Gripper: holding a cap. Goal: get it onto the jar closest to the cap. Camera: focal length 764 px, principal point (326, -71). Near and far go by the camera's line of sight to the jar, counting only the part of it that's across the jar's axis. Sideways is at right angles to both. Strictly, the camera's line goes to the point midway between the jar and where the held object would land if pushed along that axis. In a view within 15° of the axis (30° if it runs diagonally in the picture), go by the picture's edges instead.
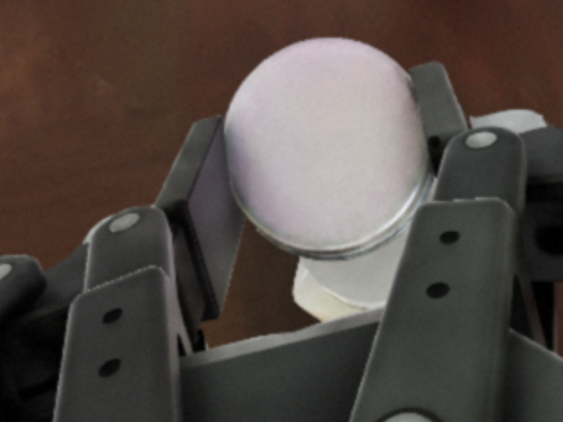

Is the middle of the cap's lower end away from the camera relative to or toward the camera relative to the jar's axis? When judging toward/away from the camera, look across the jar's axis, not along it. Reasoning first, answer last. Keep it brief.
Lower end at (331, 148), jar at (370, 212)
Gap along the axis ≈ 26.4 mm
Pushed straight on, it lands at (352, 184)
Its miss has a component of 32.7 px away from the camera
Scale that way ≈ 4.22 px/mm
Offset = 32.7 / 4.22 = 7.7 mm
Answer: Away
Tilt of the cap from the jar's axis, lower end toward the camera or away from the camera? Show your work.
Lower end at (331, 148)
10 mm back along its center line: (323, 137)
If it were straight, that would be at (322, 132)
The difference has a component of 5.4 px toward the camera
At about 4.69 px/mm, that's 5.4 / 4.69 = 1.2 mm
Its top leans asin(1.2 / 10) = 7° that way, so its lower end points away from the camera
Answer: Away
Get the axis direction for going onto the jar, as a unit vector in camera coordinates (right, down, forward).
[0.20, 0.56, 0.81]
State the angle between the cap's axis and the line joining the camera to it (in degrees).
15°
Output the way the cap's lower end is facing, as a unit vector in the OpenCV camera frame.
[0.17, 0.46, 0.87]
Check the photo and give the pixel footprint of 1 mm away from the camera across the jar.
4.3
